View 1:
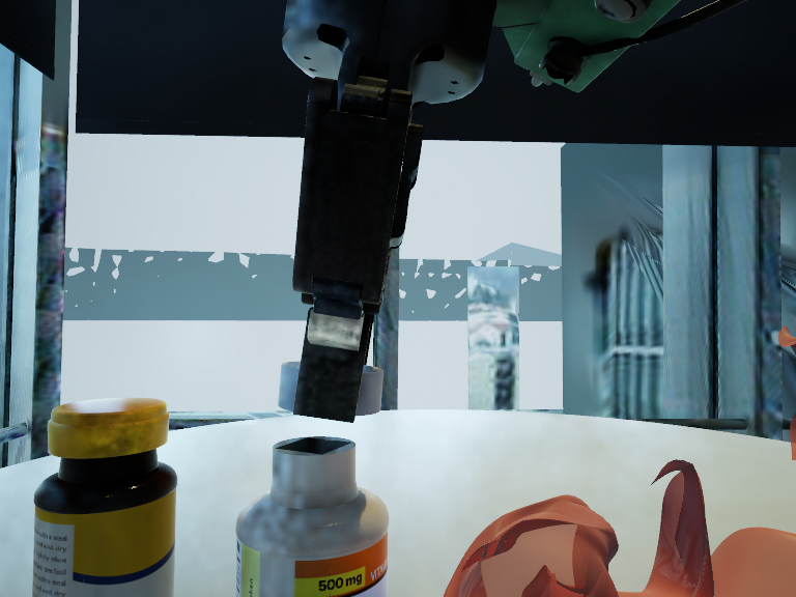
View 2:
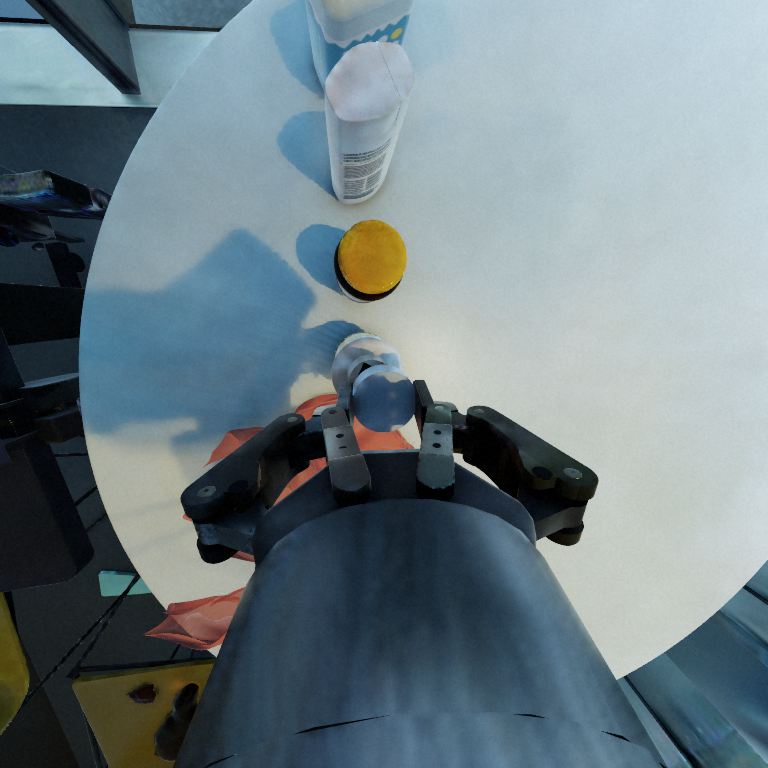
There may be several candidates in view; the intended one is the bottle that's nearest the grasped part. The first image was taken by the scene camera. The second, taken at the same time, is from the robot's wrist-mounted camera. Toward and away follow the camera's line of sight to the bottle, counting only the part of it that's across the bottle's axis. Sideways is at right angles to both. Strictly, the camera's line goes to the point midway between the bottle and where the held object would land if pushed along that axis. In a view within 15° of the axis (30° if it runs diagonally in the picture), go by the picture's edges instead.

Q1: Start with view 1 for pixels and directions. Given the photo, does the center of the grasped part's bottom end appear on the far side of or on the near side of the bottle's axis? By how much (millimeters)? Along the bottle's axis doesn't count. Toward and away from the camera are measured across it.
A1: 5 mm to the far side
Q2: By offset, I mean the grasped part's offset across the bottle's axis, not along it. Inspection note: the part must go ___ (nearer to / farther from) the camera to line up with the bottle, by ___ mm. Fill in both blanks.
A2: Nearer to, 5 mm
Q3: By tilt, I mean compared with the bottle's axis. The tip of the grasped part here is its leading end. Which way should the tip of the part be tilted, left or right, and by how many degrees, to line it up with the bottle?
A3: Right, 4 degrees
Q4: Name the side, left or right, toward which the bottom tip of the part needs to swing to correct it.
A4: right
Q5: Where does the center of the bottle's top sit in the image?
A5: (314, 445)
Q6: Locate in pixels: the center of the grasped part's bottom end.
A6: (329, 406)
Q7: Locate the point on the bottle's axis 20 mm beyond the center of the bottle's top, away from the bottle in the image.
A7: (314, 391)
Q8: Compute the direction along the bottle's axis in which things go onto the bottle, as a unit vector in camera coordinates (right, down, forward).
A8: [0.00, 1.00, -0.04]
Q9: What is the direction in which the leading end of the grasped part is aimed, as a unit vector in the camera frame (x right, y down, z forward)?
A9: [-0.07, 1.00, -0.04]
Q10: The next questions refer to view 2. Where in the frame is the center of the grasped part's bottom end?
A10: (382, 394)
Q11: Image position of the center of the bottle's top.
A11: (371, 382)
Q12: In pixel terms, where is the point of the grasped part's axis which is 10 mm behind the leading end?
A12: (384, 399)
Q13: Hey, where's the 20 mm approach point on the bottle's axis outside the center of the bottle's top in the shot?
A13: (374, 389)
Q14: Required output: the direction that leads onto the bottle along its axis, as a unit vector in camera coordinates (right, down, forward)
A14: [-0.13, -0.23, 0.96]
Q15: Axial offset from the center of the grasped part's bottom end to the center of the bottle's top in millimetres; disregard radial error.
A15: 14 mm
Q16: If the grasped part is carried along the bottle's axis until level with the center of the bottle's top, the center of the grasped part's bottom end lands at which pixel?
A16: (379, 389)
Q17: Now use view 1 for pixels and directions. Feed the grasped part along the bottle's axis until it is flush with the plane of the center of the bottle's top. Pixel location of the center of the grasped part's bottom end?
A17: (329, 442)
